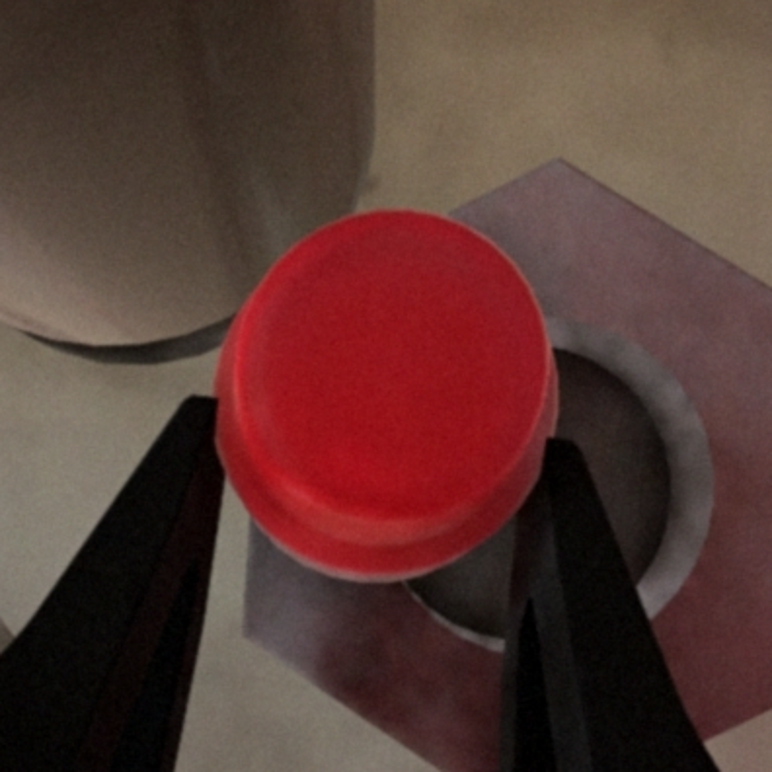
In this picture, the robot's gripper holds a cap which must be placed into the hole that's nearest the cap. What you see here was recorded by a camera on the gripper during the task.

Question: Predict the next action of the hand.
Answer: Tilt the cap's rear end 5.8 degrees toward the bottom of the picture, pivoting on its leading end. Move the cap 19.6 mm to the right and 6.3 mm toward the bottom of the picture. Then guide it straight in.
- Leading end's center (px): (377, 427)
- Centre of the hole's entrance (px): (543, 486)
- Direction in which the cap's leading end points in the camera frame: [0.03, 0.17, 0.99]
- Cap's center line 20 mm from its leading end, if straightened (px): (376, 407)
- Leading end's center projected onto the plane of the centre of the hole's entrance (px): (377, 434)
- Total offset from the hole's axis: 20.6 mm
